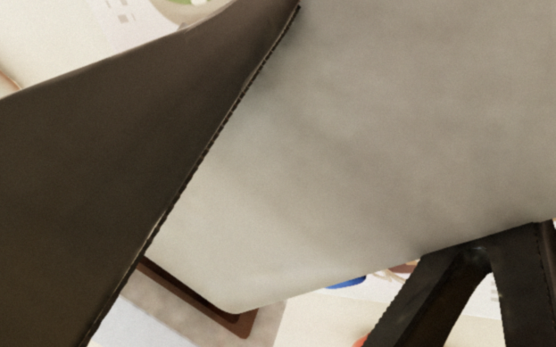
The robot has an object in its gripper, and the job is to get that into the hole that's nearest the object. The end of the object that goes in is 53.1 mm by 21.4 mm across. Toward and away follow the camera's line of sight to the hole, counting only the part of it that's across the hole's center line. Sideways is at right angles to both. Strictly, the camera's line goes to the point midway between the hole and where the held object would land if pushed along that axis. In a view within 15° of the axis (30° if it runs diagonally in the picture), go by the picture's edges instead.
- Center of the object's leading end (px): (175, 240)
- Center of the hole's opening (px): (180, 248)
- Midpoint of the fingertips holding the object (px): (402, 96)
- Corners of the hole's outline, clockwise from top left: (125, 170), (258, 265), (235, 326), (88, 227)
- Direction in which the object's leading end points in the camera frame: [-0.50, 0.39, 0.77]
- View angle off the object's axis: 31°
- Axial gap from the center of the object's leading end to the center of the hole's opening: 3.4 mm
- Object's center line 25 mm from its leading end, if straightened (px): (219, 214)
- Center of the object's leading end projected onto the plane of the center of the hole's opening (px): (169, 243)

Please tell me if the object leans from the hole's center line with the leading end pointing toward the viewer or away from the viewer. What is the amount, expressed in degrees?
Away, 1°

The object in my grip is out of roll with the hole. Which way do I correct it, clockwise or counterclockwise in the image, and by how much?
Counterclockwise, by 2°.

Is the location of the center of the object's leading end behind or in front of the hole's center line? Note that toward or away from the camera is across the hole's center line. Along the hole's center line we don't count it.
In front

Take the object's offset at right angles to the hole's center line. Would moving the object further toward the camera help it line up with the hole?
No

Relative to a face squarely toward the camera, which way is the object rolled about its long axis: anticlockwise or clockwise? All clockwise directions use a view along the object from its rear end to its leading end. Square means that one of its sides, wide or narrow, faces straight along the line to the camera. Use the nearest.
Anticlockwise

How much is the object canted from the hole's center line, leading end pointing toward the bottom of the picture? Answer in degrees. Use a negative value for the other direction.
1

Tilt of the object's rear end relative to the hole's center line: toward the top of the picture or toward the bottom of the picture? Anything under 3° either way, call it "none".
none
